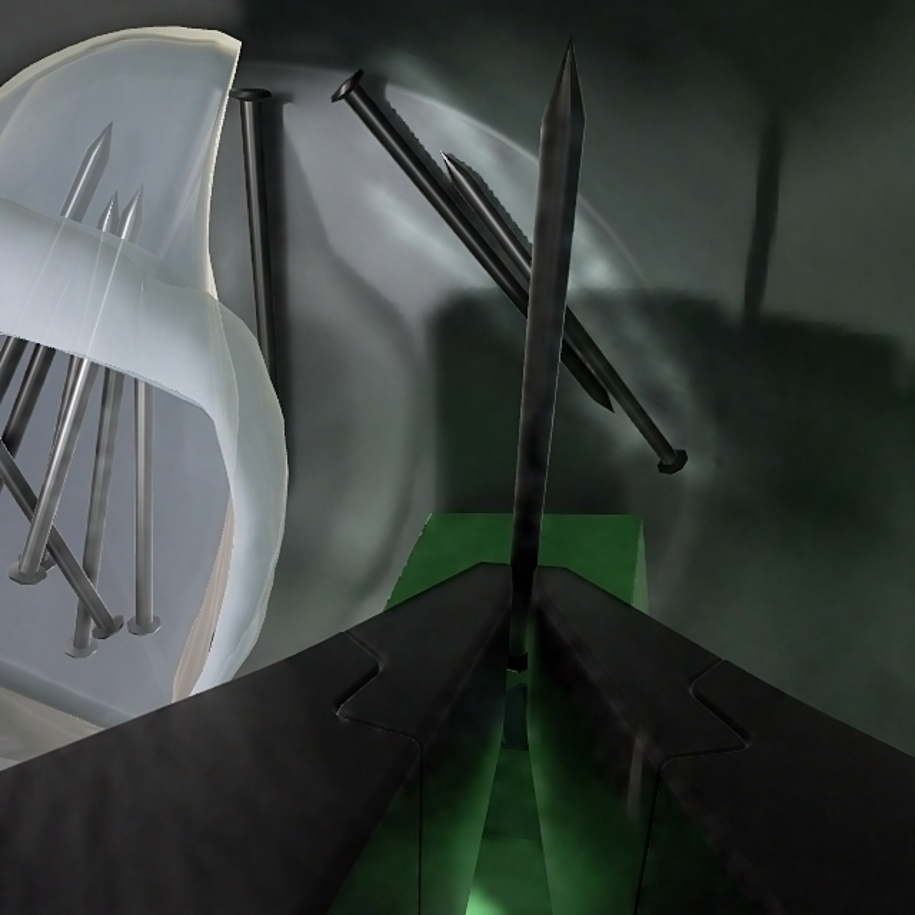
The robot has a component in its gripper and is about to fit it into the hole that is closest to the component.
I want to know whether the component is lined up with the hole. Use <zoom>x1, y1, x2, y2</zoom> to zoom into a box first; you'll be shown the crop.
<zoom>280, 480, 690, 890</zoom>
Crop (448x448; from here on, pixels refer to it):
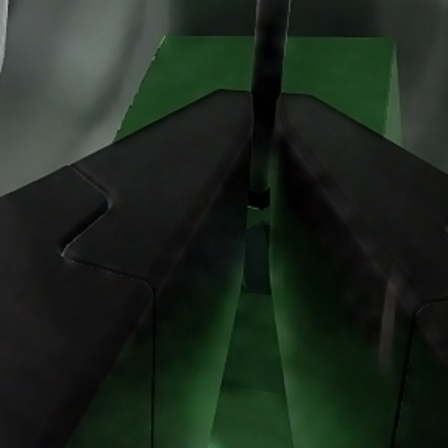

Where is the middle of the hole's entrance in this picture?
[271, 256]

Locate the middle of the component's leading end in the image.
[256, 188]

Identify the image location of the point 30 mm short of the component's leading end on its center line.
[272, 18]

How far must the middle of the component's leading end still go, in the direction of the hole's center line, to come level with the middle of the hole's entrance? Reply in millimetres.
12.2 mm

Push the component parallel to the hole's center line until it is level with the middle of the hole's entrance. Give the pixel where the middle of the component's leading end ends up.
[269, 256]

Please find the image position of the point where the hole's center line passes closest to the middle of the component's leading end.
[258, 189]

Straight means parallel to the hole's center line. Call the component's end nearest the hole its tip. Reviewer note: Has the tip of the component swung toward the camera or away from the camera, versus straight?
The tip has swung 13° away from the camera.

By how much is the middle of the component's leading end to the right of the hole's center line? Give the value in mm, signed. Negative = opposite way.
-0.2

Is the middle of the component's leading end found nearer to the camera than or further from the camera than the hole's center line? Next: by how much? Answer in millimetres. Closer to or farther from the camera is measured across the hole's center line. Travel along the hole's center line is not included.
Further, 0.1 mm
